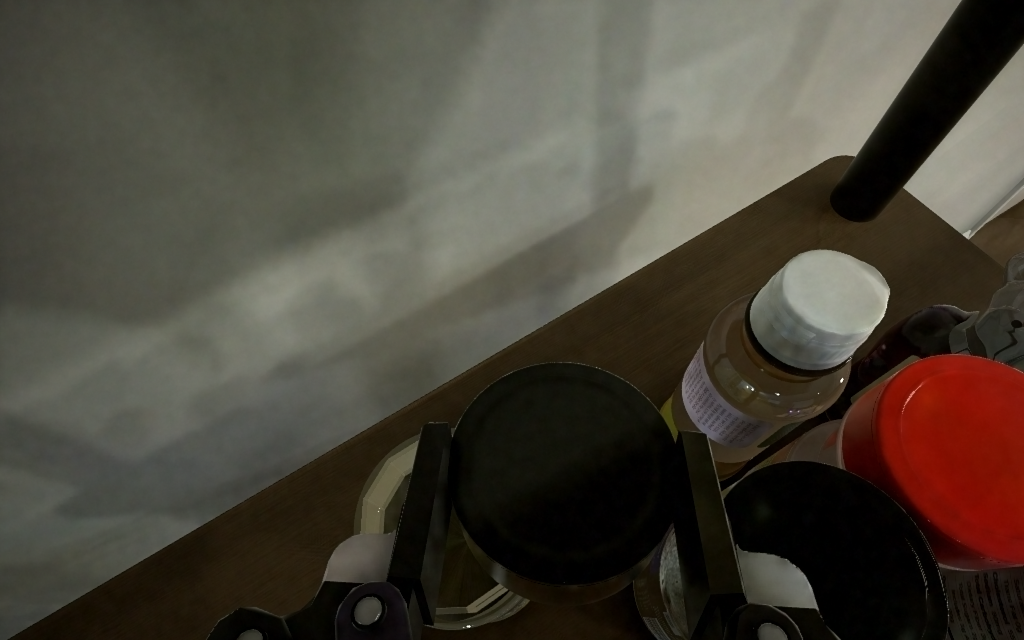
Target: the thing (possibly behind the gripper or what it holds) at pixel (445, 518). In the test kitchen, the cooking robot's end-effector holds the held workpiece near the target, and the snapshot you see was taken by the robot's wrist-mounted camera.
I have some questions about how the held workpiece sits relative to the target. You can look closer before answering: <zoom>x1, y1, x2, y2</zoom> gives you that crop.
<zoom>210, 20, 830, 640</zoom>
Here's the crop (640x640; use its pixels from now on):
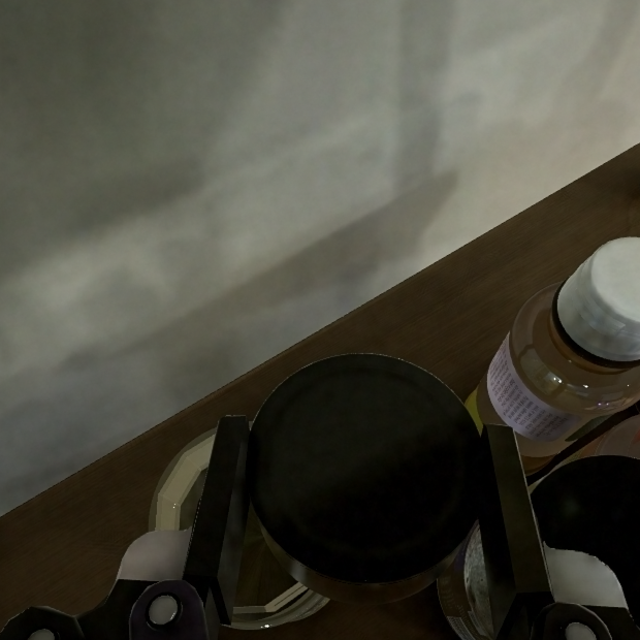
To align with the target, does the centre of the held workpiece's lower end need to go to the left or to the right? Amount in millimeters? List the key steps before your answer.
Leading end at (361, 487), target at (242, 514)
Gap along the axis ≈ 8.3 mm
Pushed straight on, it lands at (361, 493)
Its miss has a component of 118.1 px to the right
Scale that way ≈ 3.74 px/mm
Offset = 118.1 / 3.74 = 31.6 mm
Final answer: 31.6 mm left
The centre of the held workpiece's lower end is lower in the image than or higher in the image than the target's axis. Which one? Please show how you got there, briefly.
Leading end at (361, 487), target at (242, 514)
Gap along the axis ≈ 8.3 mm
Pushed straight on, it lands at (361, 493)
Its miss has a component of 19.8 px toward the top of the picture
Scale that way ≈ 3.91 px/mm
Offset = 19.8 / 3.91 = 5.1 mm
Final answer: higher
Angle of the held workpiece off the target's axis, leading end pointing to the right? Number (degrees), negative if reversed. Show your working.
Leading end at (361, 487)
20 mm back along its center line: (363, 455)
If it were straight, that would be at (363, 471)
The difference has a component of 1.0 px to the right
At about 4.45 px/mm, that's 1.0 / 4.45 = 0.2 mm
Its tail end leans asin(0.2 / 20) = 1° that way, so its leading end points to the left
Final answer: -1
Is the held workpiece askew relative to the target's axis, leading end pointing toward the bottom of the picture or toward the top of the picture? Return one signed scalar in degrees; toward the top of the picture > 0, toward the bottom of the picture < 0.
-10
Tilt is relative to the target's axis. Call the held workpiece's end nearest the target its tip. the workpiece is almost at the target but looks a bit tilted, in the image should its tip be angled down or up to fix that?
its tip should be angled up.
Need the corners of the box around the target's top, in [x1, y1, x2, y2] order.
[154, 426, 332, 615]
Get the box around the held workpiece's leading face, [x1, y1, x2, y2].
[256, 394, 470, 604]
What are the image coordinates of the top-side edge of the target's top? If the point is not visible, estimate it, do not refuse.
(247, 425)
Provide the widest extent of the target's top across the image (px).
194
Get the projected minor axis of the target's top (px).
174
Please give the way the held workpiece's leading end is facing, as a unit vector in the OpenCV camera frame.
[0.04, 0.61, 0.79]
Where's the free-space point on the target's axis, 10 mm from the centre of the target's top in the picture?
(236, 508)
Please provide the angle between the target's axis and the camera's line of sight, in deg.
12
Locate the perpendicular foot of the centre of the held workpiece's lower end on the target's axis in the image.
(237, 509)
